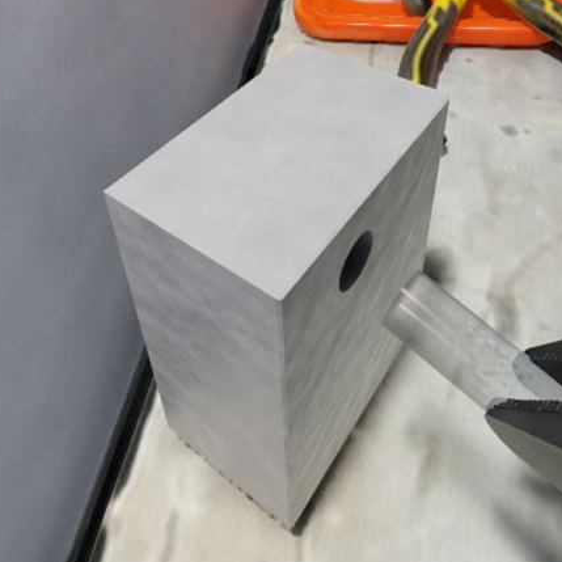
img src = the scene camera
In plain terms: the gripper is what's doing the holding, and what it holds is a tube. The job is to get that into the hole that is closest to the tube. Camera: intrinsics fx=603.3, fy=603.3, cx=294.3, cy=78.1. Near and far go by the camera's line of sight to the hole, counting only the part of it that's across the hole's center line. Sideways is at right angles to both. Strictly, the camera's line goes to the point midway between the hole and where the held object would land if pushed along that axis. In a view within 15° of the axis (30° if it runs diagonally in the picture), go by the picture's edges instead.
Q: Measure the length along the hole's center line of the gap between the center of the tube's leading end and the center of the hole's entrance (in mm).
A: 9
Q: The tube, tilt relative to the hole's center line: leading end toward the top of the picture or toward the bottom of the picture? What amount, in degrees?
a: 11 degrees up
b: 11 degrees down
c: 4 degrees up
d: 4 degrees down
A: a
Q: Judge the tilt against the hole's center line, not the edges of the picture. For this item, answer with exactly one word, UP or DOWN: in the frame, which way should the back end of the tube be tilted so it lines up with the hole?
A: UP
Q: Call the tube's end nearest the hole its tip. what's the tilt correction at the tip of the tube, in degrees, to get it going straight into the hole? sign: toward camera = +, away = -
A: -6°
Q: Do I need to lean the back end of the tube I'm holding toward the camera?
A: Yes.
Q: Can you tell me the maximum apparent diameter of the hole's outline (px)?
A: 68
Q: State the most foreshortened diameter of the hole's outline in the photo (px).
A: 20
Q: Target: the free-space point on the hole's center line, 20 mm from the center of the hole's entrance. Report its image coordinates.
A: x=466, y=320
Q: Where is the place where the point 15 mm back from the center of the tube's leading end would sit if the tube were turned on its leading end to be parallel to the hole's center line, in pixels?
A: x=489, y=345
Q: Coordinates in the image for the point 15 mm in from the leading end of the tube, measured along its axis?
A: x=481, y=362
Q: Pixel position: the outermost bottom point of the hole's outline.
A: x=341, y=292
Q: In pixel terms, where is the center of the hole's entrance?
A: x=356, y=261
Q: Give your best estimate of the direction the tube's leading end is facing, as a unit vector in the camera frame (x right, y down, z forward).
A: [-0.74, -0.51, 0.43]
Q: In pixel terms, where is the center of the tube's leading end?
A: x=400, y=296
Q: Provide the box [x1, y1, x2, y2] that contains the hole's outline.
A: [338, 230, 373, 292]
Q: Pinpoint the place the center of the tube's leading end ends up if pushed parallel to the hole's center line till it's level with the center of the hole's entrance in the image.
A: x=351, y=269
